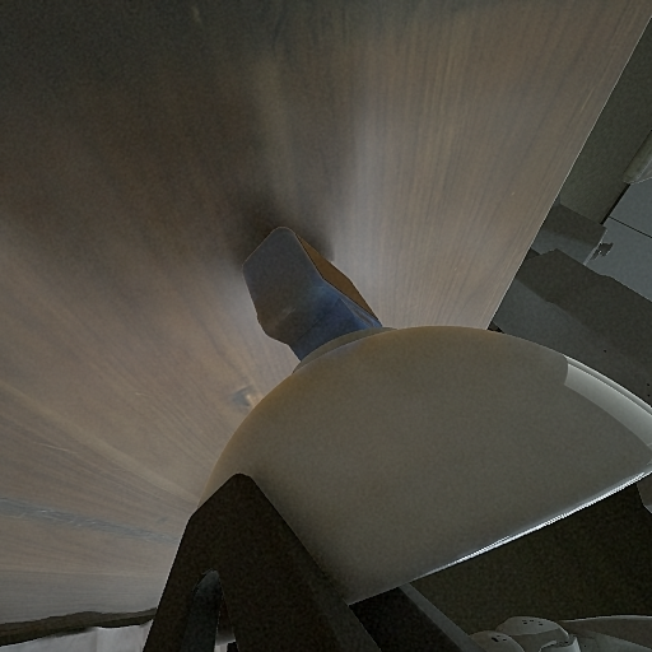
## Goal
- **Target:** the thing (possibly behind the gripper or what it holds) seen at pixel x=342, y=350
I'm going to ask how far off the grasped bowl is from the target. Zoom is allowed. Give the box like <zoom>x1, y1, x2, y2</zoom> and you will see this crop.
<zoom>160, 200, 530, 570</zoom>
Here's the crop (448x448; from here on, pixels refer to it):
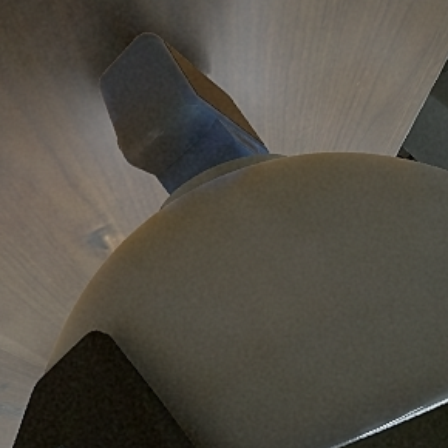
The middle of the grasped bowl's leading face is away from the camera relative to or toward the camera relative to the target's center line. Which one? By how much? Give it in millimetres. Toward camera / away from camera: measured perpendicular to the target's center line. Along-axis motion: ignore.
Away, 2 mm
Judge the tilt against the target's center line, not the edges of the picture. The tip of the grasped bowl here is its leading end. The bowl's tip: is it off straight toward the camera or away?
Toward, by 4°.
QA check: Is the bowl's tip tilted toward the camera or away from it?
The tip is tilted 4° toward the camera.
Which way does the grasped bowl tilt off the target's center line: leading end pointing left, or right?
Right
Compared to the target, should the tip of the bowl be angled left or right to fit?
Left.
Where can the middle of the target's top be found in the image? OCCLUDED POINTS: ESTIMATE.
(221, 181)
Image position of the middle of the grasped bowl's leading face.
(231, 201)
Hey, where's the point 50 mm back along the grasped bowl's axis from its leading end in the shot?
(293, 348)
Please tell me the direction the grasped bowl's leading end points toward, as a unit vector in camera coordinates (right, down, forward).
[-0.31, -0.77, 0.55]
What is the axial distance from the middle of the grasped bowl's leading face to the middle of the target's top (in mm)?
8 mm
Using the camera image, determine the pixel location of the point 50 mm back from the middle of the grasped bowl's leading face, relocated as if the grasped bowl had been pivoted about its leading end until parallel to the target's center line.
(310, 338)
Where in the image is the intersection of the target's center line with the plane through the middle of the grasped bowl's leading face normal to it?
(231, 198)
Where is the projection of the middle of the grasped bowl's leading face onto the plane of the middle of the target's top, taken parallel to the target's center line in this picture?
(221, 184)
